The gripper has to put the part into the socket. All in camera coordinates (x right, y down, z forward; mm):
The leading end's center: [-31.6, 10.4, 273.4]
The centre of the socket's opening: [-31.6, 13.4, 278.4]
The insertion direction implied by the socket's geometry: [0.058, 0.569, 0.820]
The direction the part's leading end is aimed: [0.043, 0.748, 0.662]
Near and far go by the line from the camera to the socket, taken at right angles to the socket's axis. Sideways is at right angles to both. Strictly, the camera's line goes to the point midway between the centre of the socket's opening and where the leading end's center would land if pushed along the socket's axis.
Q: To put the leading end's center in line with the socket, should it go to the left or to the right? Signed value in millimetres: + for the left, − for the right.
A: +0.2

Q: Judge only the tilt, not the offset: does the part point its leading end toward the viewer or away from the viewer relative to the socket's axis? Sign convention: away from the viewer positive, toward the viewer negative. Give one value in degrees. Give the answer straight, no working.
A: -12.9

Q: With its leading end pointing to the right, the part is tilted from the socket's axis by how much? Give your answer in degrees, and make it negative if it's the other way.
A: -4.7

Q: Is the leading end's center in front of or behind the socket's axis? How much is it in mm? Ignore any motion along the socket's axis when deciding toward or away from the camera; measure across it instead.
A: In front, 0.5 mm
